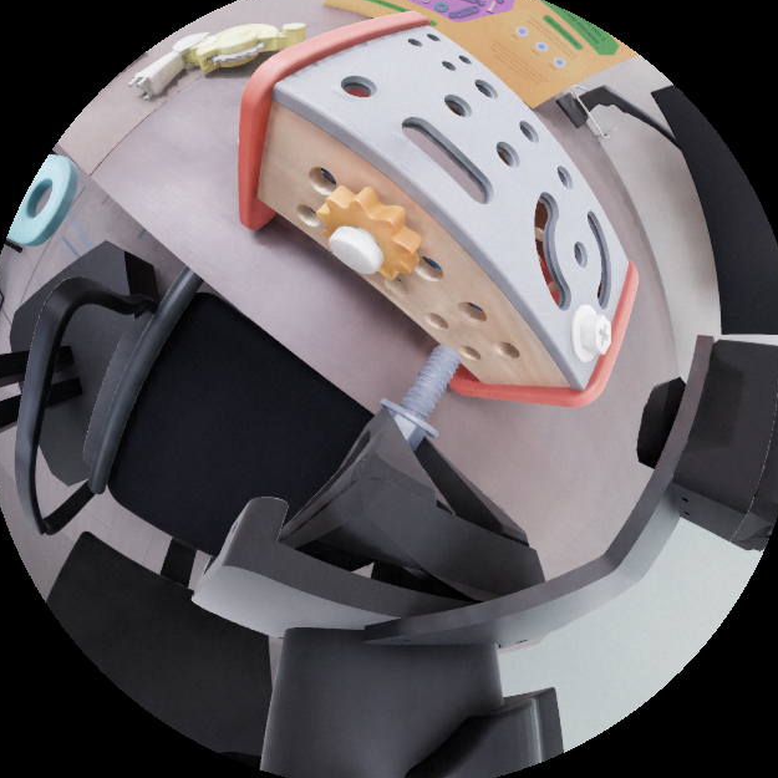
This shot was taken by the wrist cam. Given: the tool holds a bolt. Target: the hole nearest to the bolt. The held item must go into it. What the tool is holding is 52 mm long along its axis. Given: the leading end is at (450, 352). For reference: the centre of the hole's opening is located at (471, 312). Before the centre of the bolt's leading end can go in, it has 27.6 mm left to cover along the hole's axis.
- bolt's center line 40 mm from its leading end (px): (409, 419)
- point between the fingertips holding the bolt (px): (395, 429)
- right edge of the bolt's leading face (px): (462, 360)
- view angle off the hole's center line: 57 degrees
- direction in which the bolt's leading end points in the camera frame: [0.54, -0.83, 0.16]
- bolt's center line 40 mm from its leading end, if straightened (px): (413, 420)
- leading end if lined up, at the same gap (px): (451, 352)
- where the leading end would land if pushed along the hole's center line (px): (471, 313)

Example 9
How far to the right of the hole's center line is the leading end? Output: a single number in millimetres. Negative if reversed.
-0.3

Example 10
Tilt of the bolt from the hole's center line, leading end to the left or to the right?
right

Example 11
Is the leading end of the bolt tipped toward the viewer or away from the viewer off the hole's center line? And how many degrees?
toward, 4 degrees

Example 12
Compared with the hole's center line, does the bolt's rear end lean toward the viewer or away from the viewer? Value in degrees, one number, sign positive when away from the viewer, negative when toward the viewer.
4
